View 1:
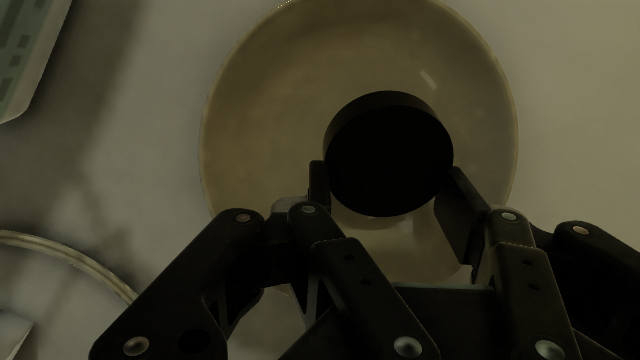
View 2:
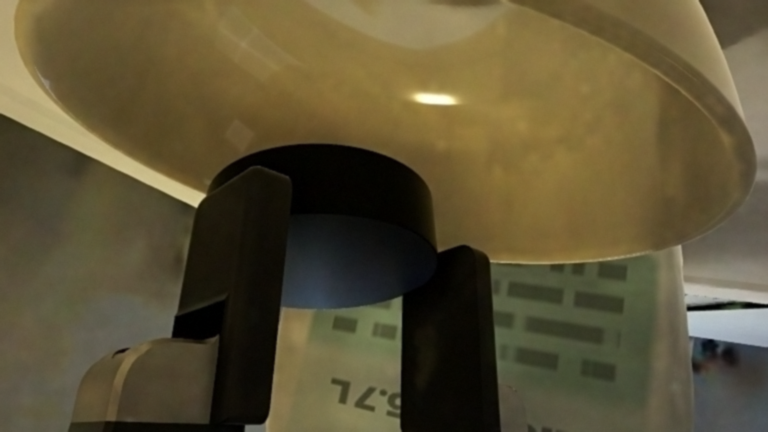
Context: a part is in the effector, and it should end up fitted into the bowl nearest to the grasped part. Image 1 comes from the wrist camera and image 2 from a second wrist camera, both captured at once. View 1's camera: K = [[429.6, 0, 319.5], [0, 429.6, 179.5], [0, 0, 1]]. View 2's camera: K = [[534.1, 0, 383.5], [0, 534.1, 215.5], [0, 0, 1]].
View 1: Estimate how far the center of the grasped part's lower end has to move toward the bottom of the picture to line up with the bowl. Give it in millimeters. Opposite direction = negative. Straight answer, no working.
6
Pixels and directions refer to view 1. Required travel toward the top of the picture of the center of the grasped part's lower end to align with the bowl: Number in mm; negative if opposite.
-6
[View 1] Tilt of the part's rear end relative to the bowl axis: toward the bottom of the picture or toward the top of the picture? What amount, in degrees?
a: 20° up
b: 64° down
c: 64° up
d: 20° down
d
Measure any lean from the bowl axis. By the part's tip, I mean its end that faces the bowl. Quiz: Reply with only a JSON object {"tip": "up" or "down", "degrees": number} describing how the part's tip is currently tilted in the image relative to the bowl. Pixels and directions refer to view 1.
{"tip": "up", "degrees": 20}
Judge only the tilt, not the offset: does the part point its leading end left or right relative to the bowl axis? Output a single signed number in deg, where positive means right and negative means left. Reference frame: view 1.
1
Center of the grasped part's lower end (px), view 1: [382, 147]
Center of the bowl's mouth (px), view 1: [362, 158]
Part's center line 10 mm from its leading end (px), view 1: [386, 159]
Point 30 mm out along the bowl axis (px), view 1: [375, 173]
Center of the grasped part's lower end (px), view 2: [322, 209]
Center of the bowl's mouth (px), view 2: [370, 179]
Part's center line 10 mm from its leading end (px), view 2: [321, 250]
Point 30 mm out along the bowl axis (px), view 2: [340, 312]
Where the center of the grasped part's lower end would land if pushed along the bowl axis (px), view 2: [330, 172]
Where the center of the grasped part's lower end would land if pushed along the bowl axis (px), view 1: [378, 144]
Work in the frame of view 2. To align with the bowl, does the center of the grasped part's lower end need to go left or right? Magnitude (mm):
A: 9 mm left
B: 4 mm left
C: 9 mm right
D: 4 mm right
C
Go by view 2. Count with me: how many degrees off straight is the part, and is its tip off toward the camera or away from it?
16 degrees, away from the camera.
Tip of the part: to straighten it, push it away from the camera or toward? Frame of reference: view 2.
Toward
